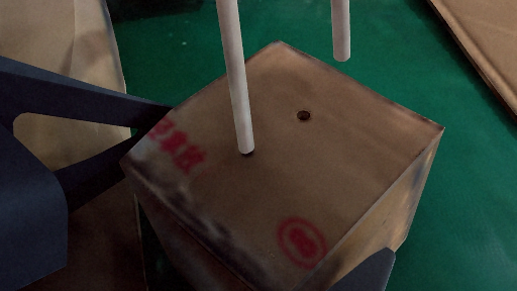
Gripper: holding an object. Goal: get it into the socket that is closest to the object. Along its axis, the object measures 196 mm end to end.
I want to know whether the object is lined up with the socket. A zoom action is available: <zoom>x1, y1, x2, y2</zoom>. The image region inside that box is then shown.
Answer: <zoom>270, 0, 470, 200</zoom>
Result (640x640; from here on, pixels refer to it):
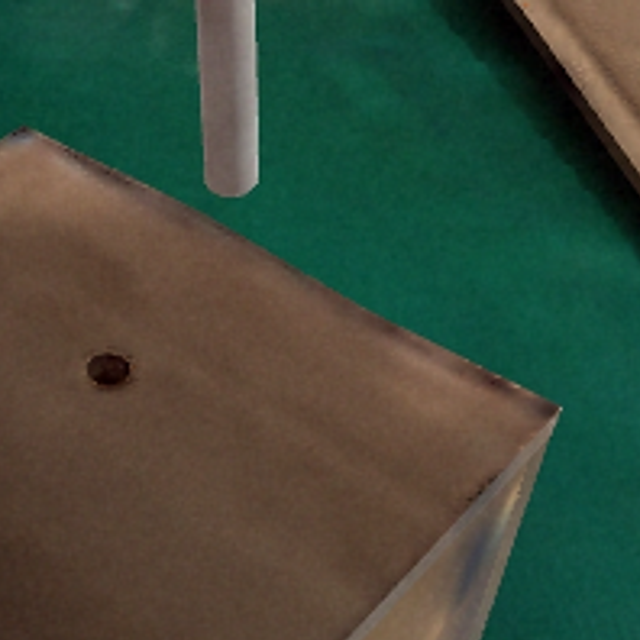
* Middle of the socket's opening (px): (108, 369)
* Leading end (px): (232, 185)
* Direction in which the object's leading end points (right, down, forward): [0.16, 0.67, 0.72]

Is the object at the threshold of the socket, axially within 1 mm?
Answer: No
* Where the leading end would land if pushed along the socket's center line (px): (208, 360)
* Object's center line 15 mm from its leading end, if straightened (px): (251, 40)

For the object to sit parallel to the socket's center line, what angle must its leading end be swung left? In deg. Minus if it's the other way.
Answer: 8

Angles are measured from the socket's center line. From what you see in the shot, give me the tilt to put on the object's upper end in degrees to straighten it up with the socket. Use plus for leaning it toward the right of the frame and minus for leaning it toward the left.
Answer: 8°

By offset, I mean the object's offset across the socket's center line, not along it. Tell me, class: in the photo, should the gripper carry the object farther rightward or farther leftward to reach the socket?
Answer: It should carry it farther leftward.

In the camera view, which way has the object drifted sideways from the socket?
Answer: To the right

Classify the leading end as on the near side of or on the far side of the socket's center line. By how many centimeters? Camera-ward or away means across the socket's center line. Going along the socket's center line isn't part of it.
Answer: Far side, 0.2 cm
